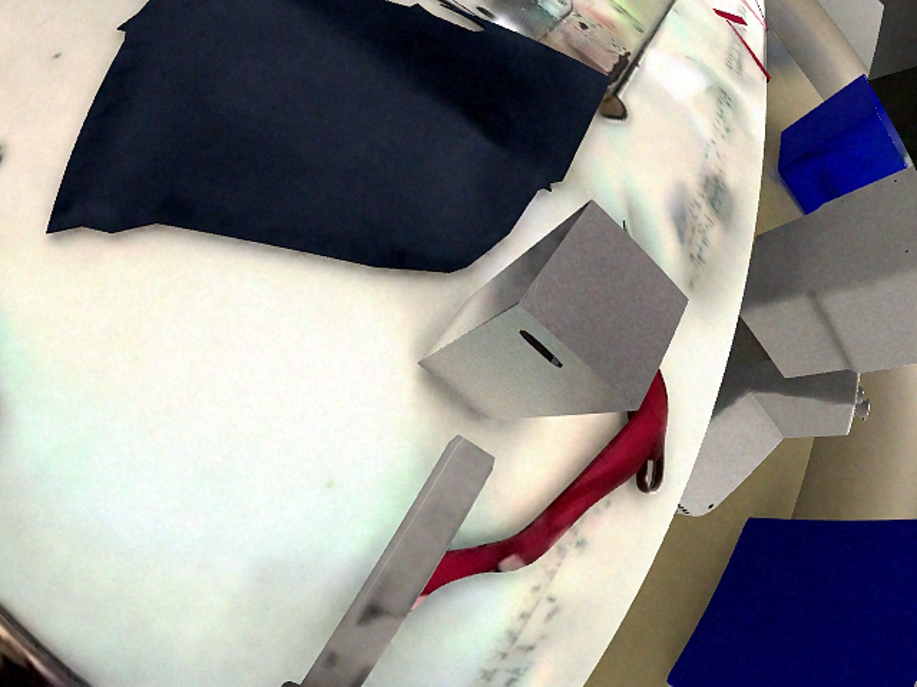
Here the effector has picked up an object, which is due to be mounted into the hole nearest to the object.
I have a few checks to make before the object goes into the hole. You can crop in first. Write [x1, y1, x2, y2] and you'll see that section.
[220, 270, 600, 650]
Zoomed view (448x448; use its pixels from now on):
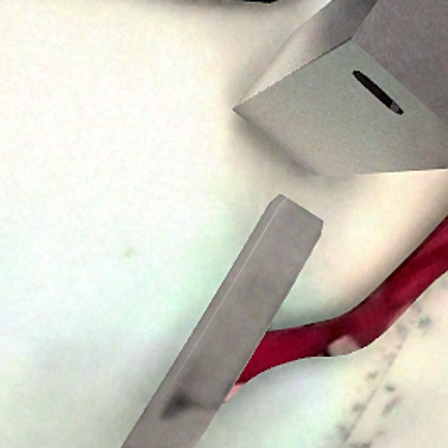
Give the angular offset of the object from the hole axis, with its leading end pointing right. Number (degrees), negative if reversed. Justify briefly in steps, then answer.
Leading end at (302, 208)
30 mm back along its center line: (216, 353)
If it were straight, that would be at (203, 344)
The difference has a component of 16.2 px right
At about 5.82 px/mm, that's 16.2 / 5.82 = 2.8 mm
Its back end leans asin(2.8 / 30) = 5° that way, so its leading end points left
Answer: -5
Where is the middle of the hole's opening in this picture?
(378, 92)
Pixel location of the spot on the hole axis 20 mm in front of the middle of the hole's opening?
(321, 176)
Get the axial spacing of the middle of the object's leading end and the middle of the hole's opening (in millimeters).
26.7 mm
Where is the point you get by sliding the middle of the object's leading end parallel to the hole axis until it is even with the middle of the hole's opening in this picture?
(378, 94)
